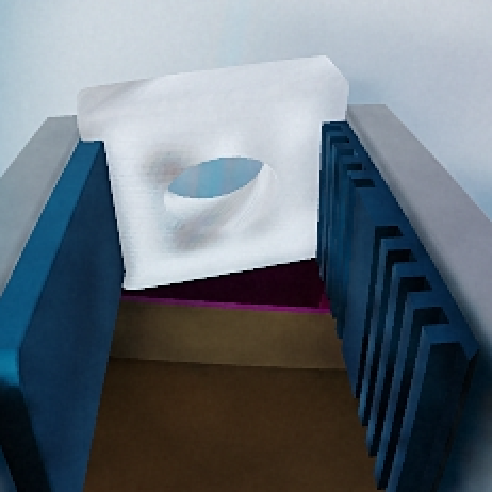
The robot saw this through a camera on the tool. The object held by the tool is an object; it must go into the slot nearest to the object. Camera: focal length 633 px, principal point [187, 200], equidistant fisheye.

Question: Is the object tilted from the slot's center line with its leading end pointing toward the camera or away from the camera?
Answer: Away
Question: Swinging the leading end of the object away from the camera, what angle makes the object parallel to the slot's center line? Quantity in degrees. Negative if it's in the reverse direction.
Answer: -8
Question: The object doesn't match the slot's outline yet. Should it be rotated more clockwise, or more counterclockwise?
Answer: It should be rotated more clockwise.
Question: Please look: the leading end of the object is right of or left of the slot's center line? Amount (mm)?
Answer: 0 mm
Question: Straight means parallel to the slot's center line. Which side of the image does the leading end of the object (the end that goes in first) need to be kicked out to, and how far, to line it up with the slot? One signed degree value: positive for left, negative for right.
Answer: 7°
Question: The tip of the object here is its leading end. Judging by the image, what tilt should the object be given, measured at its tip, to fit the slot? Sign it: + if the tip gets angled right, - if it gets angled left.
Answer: -7°
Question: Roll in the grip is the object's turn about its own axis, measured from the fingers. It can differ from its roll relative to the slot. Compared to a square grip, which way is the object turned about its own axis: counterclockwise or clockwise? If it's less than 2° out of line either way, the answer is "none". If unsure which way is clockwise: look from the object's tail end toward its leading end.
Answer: Counterclockwise
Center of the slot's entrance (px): [219, 274]
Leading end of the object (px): [220, 260]
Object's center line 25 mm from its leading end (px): [214, 113]
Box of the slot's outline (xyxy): [88, 240, 347, 309]
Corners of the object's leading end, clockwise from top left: [117, 260], [309, 228], [324, 258], [122, 294]
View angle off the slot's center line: 52°
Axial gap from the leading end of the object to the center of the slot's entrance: 3 mm
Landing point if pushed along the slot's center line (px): [218, 275]
